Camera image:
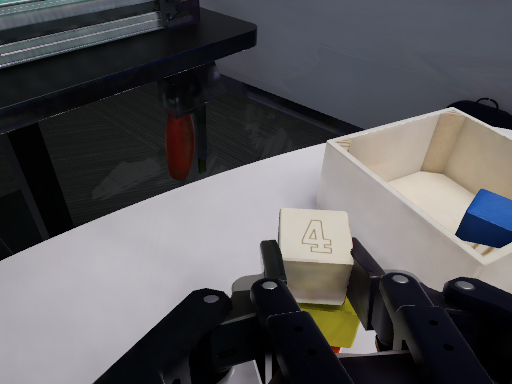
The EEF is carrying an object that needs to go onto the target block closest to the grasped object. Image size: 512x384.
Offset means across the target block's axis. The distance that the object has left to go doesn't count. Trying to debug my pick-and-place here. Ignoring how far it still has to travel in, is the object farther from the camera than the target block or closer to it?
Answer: Closer
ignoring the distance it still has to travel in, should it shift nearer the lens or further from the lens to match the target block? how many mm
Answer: further from the lens, 4 mm
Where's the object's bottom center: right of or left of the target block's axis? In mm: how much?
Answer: Left, 10 mm
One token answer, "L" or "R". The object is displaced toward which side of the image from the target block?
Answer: L
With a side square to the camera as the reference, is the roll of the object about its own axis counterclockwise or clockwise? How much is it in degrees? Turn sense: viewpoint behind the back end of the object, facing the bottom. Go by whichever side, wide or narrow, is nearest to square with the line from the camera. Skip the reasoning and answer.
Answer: Counterclockwise, 10 degrees
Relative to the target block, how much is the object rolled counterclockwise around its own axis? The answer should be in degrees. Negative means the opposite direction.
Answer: +4
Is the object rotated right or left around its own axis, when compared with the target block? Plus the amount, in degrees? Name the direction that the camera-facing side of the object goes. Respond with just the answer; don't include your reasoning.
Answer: Right, 4 degrees
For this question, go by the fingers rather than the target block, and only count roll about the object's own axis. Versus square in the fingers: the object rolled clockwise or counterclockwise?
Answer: Clockwise
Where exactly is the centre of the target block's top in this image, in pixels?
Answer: (328, 283)
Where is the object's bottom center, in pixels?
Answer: (308, 276)
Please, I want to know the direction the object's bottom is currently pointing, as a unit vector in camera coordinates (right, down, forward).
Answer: [-0.01, 0.76, 0.65]
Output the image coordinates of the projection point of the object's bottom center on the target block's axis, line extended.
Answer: (330, 274)
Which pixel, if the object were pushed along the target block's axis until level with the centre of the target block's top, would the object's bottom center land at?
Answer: (306, 285)
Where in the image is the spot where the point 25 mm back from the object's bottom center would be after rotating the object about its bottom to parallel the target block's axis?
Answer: (314, 236)
